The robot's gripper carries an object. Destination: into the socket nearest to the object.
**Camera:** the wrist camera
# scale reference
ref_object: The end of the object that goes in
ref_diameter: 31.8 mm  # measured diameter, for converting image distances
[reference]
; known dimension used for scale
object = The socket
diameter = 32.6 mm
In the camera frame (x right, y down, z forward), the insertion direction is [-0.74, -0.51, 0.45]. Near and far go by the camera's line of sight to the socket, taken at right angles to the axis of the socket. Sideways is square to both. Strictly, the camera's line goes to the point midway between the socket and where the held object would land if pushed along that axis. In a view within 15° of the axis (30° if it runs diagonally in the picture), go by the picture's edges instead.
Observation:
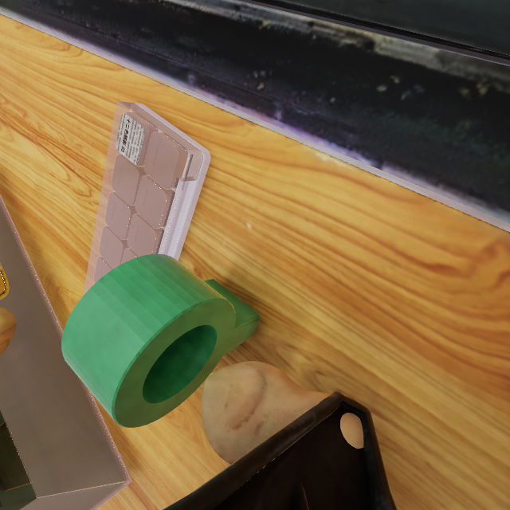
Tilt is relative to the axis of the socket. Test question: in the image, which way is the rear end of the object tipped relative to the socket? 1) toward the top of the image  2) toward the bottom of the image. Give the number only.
1
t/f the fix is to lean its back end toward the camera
true
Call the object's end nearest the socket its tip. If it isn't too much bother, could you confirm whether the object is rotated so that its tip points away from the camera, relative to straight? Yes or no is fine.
No
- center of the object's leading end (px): [207, 378]
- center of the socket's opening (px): [182, 364]
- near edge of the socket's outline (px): [166, 349]
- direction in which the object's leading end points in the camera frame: [-0.82, -0.49, 0.30]
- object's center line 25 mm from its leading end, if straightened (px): [263, 432]
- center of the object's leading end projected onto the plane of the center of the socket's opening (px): [186, 358]
